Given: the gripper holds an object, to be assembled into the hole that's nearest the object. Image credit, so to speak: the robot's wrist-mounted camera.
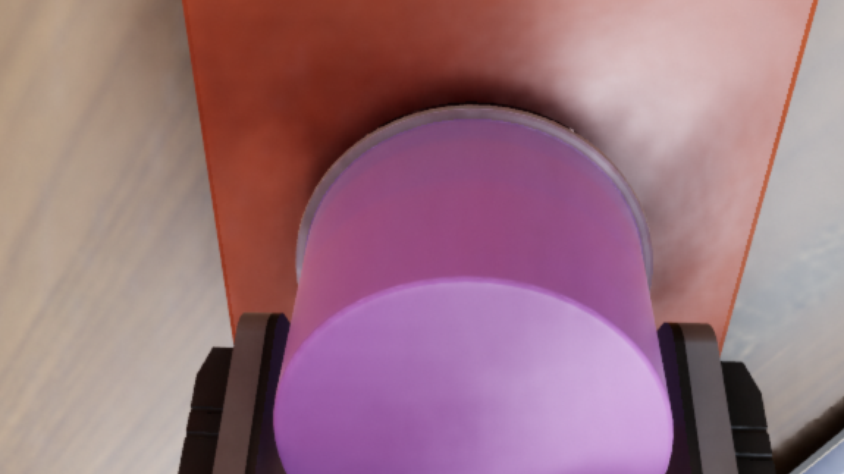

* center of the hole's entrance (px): (469, 264)
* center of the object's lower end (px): (469, 273)
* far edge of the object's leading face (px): (468, 407)
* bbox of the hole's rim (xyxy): [305, 101, 641, 394]
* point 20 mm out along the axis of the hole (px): (468, 313)
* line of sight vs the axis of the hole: 30.3°
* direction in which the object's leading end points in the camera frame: [0.10, -0.47, 0.88]
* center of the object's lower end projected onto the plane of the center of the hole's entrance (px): (469, 248)

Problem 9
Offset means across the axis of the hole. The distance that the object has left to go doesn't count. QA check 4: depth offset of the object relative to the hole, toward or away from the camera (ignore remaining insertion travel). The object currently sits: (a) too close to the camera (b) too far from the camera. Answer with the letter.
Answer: a

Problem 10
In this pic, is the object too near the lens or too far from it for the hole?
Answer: Too near

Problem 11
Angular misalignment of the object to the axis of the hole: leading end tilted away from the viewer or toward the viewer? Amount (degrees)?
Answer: 0.9° away

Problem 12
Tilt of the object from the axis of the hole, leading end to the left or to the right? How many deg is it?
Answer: 0.2° right
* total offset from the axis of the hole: 0.43 cm
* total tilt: 0.9°
